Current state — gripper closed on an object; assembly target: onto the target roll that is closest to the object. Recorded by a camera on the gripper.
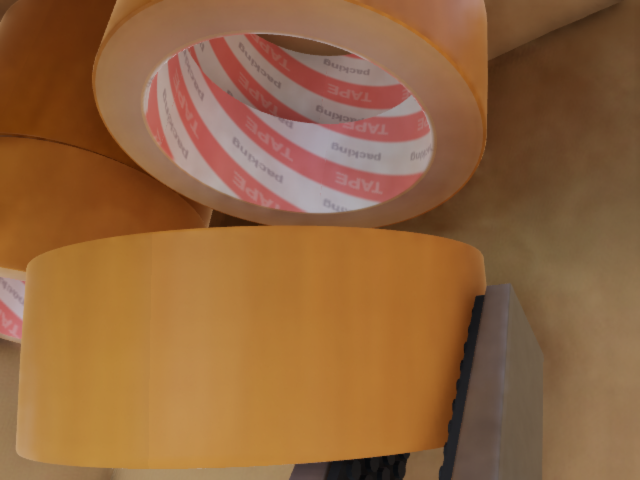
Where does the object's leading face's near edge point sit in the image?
(287, 223)

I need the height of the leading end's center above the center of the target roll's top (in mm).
38.8 mm

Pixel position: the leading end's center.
(263, 272)

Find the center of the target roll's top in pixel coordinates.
(288, 141)

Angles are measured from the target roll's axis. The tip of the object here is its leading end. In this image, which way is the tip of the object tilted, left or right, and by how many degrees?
Left, 11 degrees

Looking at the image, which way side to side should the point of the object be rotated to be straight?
Right

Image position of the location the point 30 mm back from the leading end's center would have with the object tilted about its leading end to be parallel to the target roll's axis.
(239, 401)

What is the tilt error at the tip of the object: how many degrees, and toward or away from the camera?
14° toward the camera

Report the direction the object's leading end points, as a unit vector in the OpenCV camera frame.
[-0.04, -0.98, 0.20]

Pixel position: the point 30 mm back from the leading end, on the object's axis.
(265, 405)

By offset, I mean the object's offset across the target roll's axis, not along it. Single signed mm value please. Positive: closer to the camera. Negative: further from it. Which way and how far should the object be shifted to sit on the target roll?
-1.5

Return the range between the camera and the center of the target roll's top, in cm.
16.3 cm

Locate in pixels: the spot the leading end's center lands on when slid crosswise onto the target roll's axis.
(263, 275)

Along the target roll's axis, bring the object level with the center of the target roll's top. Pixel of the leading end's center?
(287, 138)

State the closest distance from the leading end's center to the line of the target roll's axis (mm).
1.5 mm
